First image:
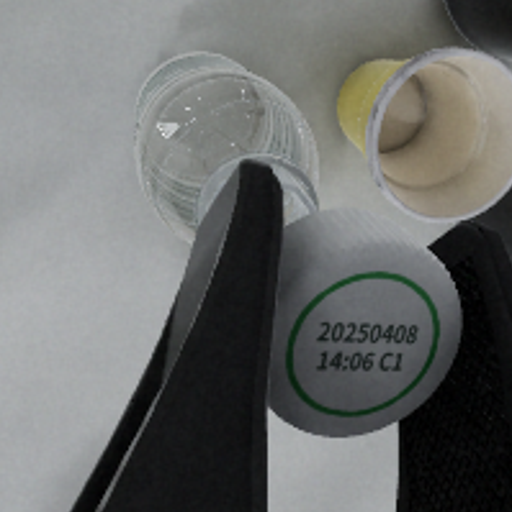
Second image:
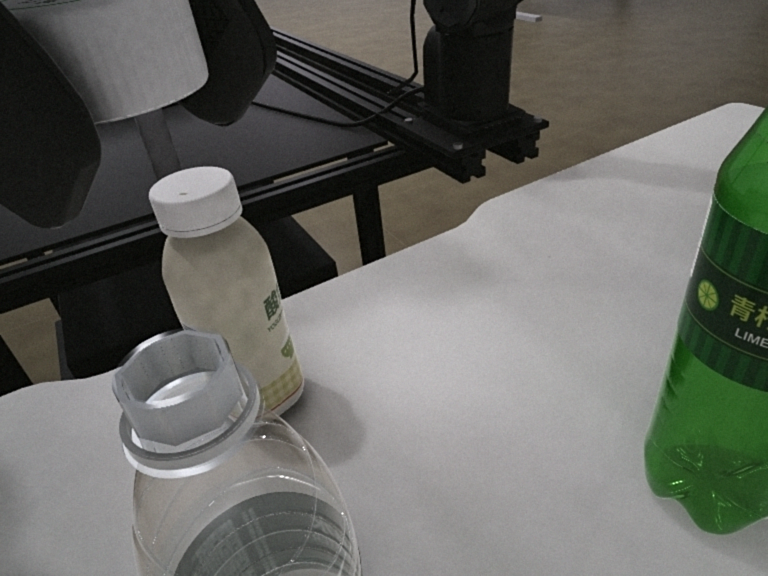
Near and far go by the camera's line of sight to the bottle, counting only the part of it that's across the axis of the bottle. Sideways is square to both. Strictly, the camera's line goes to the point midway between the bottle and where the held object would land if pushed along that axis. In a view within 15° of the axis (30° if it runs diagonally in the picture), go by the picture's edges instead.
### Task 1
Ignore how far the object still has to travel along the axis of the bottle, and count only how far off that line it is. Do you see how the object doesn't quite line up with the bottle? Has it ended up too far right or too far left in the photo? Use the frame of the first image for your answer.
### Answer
It's ended up too far left.
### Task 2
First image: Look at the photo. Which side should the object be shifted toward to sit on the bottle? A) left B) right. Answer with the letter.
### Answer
B
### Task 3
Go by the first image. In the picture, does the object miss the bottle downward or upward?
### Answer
It misses upward in the picture.
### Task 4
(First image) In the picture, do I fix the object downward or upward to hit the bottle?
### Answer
Fix it downward in the picture.
